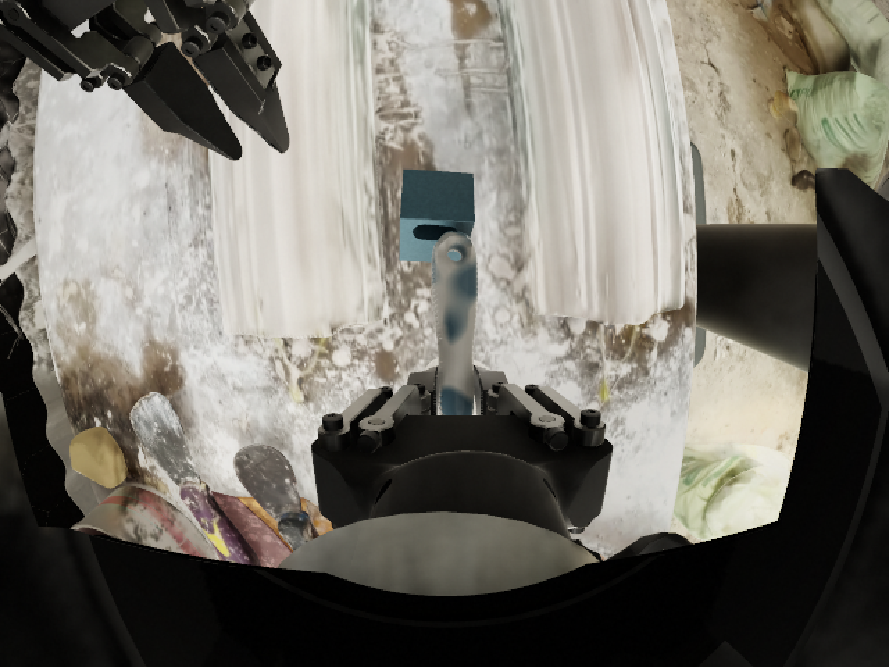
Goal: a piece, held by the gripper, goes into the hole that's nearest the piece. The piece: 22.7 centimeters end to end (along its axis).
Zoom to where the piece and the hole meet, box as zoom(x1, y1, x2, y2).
zoom(340, 150, 560, 370)
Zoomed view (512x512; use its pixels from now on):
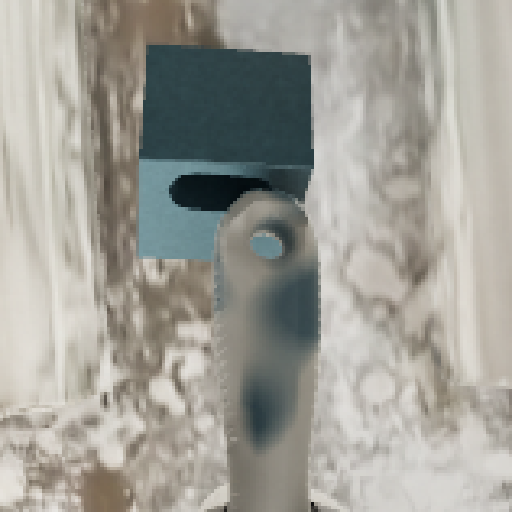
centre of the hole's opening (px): (221, 193)
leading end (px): (265, 193)
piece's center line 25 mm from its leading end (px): (268, 289)
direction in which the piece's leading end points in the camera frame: [-0.02, -0.98, 0.20]
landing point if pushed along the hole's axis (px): (265, 187)
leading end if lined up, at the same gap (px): (220, 199)
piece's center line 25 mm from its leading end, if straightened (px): (266, 283)

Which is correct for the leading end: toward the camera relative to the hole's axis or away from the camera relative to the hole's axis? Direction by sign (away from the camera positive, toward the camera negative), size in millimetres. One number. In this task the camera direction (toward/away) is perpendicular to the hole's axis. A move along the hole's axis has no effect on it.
-3

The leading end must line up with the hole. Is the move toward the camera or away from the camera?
away

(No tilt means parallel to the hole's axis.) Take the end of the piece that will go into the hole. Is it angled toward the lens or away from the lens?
Toward the lens

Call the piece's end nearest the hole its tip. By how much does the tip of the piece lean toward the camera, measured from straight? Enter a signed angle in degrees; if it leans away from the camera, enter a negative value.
8°

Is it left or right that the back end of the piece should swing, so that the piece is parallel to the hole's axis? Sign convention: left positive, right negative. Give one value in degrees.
1
